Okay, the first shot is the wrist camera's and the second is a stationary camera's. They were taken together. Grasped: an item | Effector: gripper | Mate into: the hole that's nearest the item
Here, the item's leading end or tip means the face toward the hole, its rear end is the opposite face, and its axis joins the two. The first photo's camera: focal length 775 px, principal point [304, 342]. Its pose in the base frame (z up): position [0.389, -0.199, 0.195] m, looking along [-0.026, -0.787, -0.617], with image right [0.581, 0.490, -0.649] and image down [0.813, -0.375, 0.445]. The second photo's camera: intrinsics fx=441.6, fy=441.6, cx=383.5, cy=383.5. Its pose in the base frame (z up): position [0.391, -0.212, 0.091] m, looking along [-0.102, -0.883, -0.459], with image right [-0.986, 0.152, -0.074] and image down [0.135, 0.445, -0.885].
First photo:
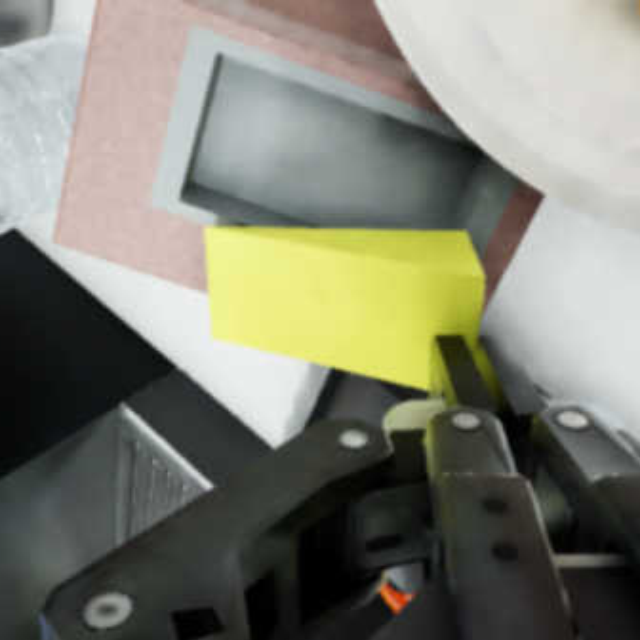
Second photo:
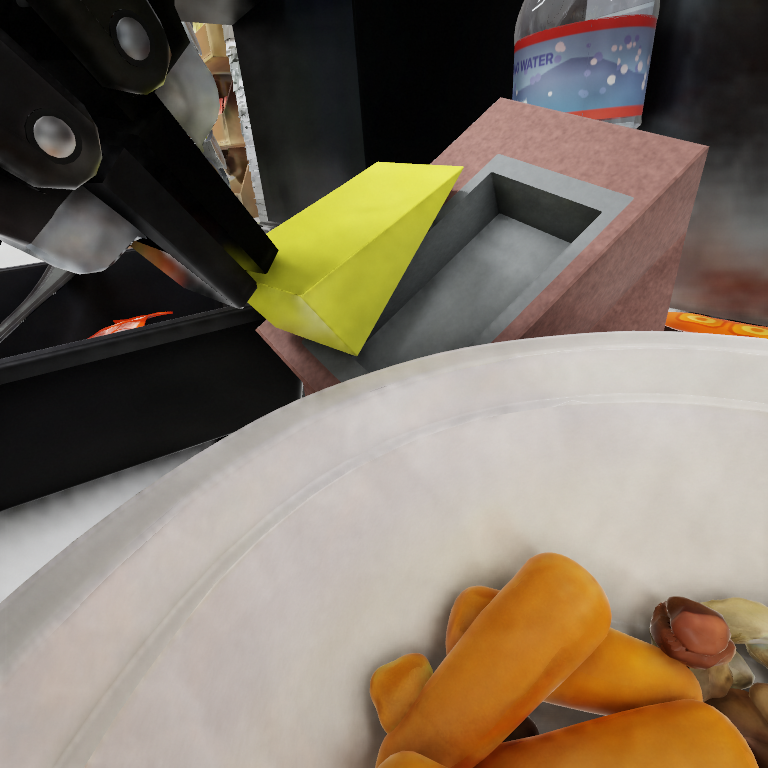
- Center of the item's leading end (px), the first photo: [333, 286]
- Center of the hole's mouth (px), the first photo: [333, 179]
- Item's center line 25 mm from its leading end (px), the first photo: [335, 335]
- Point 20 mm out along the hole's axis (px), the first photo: [330, 208]
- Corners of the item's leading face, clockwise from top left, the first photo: [204, 225], [467, 230], [453, 343], [210, 338]
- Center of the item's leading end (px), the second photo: [368, 248]
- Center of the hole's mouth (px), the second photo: [453, 276]
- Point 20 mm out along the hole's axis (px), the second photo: [432, 217]
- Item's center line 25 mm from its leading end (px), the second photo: [324, 177]
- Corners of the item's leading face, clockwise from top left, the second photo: [378, 162], [464, 168], [357, 357], [275, 327]
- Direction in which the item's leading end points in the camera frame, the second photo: [0.38, 0.40, 0.83]
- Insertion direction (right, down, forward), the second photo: [0.36, 0.45, 0.82]
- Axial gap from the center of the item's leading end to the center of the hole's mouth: 6 mm
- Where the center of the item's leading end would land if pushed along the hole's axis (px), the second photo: [376, 263]
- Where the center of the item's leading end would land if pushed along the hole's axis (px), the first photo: [334, 276]

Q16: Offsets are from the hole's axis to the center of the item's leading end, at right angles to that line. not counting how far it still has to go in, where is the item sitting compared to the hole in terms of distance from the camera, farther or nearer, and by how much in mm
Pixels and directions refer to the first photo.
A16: farther, 25 mm

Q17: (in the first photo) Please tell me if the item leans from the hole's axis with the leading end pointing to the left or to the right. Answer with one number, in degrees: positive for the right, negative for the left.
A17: -3

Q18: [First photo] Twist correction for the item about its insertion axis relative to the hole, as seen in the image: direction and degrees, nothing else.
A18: clockwise 18°

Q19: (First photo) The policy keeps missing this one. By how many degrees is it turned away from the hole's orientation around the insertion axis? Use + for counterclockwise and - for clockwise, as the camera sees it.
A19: 18°

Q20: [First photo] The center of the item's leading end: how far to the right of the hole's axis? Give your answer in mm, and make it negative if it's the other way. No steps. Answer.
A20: 3
